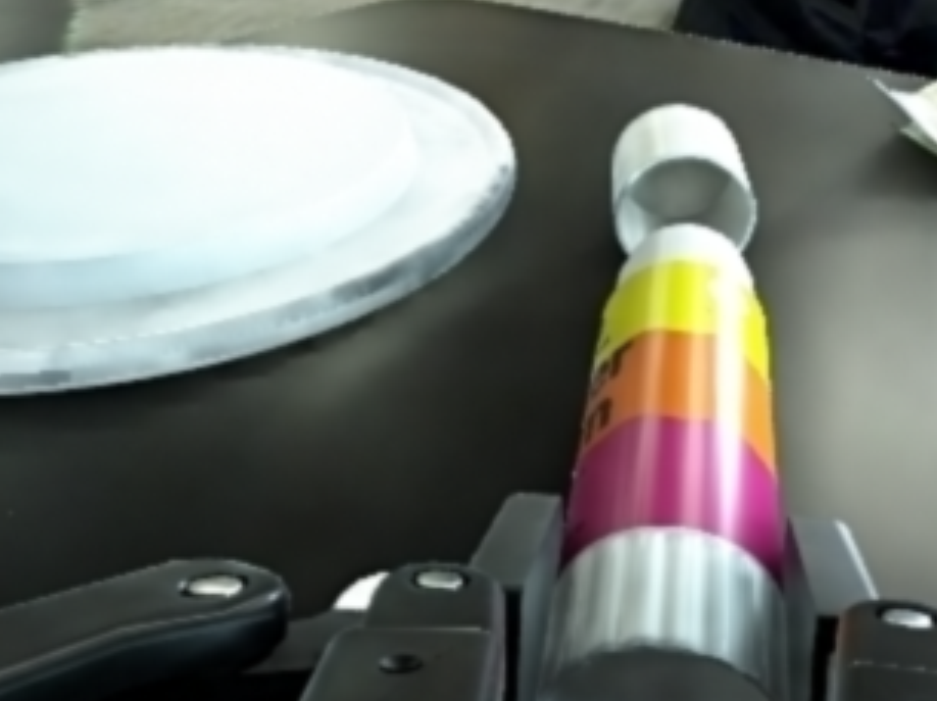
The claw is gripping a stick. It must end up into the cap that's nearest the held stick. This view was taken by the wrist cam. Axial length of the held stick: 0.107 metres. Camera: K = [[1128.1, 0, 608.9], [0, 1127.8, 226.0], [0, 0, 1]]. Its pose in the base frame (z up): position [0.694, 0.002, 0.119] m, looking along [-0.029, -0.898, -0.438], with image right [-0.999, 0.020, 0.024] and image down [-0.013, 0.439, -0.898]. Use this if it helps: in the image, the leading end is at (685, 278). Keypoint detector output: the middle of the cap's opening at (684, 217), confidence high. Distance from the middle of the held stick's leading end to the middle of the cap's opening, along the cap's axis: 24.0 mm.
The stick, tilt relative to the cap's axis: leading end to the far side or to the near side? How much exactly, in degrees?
Far side, 1.2 degrees
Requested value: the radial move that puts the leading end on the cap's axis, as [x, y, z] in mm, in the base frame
[-1.7, 0.0, 1.7]
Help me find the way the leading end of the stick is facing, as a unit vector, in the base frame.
[-0.11, -0.99, 0.00]
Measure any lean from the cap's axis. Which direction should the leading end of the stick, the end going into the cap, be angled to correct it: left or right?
left
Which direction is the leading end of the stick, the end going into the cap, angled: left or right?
right
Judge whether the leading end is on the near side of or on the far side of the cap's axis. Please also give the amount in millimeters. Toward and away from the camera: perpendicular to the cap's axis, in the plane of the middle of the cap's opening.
Far side, 1.3 mm
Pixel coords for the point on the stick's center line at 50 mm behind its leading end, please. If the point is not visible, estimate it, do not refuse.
(677, 431)
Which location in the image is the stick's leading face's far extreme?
(694, 330)
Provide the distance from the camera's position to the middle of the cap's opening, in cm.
24.2 cm
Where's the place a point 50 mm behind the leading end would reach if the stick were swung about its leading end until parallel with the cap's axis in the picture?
(711, 432)
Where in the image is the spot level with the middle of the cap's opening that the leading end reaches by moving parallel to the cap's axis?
(676, 224)
